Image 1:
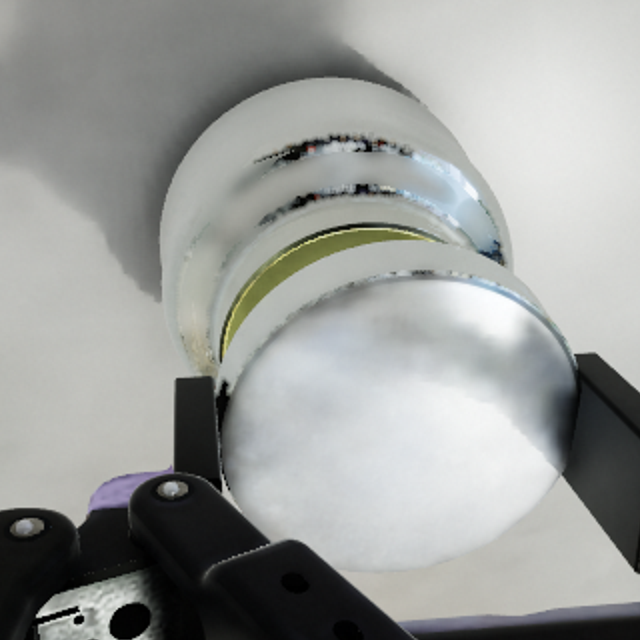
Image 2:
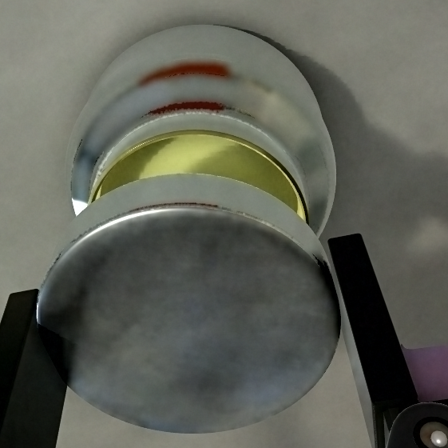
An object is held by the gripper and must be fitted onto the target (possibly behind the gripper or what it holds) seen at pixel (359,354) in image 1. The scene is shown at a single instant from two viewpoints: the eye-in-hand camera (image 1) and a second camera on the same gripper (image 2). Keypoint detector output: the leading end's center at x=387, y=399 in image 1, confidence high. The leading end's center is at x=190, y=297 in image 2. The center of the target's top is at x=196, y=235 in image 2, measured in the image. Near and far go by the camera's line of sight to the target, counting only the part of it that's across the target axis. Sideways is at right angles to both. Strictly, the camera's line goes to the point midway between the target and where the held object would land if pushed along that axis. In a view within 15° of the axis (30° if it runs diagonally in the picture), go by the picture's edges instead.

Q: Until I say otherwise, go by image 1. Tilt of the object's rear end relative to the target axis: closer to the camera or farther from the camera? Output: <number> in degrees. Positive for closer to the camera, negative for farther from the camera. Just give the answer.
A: 1.1
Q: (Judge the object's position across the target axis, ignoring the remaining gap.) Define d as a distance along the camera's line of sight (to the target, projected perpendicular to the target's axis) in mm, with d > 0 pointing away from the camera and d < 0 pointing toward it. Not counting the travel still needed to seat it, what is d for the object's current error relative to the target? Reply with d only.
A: -2
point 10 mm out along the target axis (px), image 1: x=368, y=380
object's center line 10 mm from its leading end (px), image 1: x=398, y=430
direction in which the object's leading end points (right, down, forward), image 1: [-0.07, -0.51, 0.86]
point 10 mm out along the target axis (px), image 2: x=195, y=258
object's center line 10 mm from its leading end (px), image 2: x=188, y=327
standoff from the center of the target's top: 21 mm
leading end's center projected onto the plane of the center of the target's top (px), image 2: x=194, y=246
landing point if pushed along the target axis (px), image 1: x=366, y=341
